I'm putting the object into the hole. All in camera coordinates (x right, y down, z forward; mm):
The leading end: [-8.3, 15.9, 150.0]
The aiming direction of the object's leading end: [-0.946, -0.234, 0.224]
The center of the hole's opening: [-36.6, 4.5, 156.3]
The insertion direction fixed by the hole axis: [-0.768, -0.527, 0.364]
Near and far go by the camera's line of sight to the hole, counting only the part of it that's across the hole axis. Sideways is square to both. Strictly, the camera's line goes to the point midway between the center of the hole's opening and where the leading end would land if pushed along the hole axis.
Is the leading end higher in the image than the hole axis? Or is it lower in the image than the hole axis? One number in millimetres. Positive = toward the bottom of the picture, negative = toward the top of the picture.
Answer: -7.3
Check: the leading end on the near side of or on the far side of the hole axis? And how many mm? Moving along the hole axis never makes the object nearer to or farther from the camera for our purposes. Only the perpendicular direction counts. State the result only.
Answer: 4.0 mm to the far side
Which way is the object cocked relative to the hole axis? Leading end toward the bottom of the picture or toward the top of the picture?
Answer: down
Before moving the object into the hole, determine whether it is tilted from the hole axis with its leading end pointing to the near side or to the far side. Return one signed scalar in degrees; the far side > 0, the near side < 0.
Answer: -4
